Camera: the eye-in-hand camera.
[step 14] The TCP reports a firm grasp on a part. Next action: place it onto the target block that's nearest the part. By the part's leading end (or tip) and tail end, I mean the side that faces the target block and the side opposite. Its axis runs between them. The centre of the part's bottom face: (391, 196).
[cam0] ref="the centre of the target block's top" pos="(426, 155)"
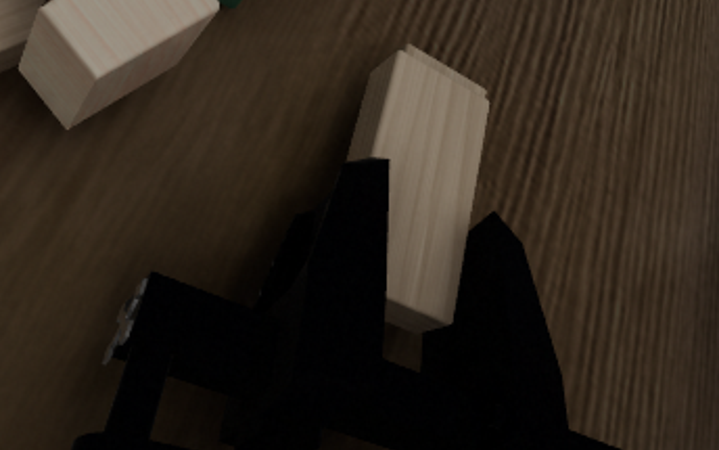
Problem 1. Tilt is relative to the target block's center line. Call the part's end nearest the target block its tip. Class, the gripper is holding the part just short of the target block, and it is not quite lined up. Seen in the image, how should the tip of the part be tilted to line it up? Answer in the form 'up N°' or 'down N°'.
up 2°

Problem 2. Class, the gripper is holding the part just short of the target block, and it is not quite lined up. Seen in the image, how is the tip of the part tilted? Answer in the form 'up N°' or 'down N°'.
down 2°

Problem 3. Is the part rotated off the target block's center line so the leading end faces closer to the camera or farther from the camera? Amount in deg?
2° closer

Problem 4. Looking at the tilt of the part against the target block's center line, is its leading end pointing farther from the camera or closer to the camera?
Closer

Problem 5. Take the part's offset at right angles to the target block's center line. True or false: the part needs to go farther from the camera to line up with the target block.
True
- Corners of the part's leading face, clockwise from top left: (369, 71), (458, 120), (416, 335), (308, 291)
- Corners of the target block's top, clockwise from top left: (408, 39), (490, 88), (447, 283), (349, 237)
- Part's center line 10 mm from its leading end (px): (415, 183)
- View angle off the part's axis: 37°
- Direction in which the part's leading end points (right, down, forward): [-0.54, 0.35, 0.77]
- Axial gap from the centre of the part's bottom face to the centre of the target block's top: 4.6 mm
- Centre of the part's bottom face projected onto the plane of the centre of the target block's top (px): (381, 201)
